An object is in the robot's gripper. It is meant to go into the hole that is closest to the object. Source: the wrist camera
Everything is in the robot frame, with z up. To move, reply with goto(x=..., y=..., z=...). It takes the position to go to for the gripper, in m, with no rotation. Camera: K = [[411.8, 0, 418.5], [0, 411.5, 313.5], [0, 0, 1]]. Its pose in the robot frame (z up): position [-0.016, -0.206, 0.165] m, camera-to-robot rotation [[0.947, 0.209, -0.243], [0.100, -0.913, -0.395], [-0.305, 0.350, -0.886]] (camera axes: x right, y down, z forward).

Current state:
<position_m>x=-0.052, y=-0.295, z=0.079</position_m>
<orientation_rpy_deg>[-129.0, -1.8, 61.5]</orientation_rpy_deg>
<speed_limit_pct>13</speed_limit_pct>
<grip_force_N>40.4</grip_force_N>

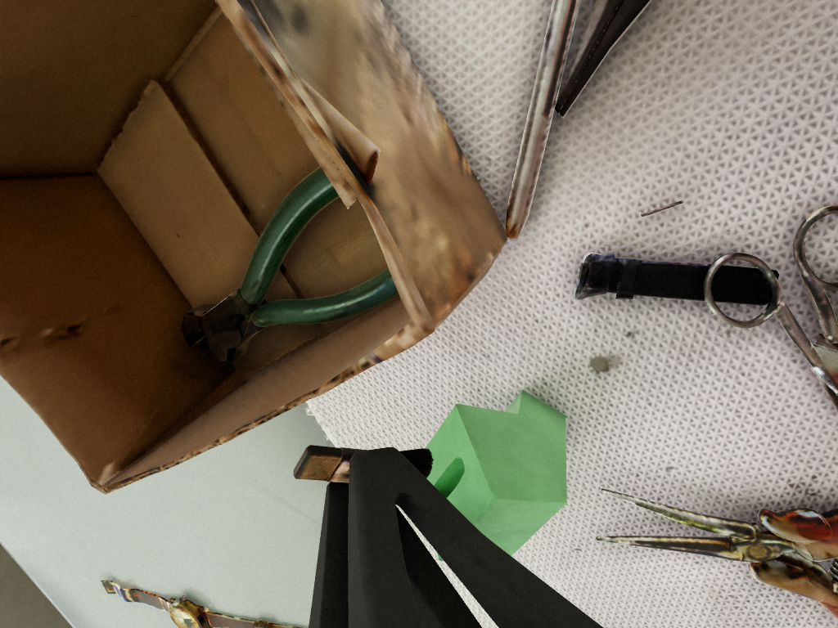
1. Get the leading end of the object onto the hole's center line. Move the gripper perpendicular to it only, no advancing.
goto(x=-0.058, y=-0.303, z=0.076)
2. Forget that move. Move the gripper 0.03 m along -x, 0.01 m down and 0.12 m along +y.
goto(x=-0.082, y=-0.175, z=0.069)
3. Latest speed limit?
13%
